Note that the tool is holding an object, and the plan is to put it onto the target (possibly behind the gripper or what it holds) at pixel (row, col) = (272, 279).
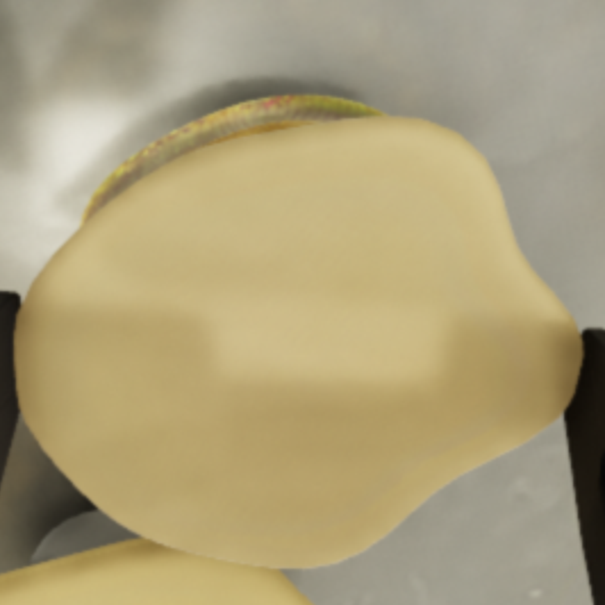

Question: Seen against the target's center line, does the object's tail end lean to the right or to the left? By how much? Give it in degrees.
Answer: Left, 11.2°
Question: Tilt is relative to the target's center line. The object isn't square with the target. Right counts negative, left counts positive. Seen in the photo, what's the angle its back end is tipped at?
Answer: 11.2°
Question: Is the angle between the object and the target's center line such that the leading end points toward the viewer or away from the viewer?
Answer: Away
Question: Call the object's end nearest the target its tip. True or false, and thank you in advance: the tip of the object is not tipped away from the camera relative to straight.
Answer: False
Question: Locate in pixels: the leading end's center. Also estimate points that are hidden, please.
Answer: [311, 328]
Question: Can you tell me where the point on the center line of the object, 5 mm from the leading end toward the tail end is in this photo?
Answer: [310, 354]
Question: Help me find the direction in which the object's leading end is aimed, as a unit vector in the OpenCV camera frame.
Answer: [0.03, -0.48, 0.87]
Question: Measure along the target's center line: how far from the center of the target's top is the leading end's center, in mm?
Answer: 9.4 mm
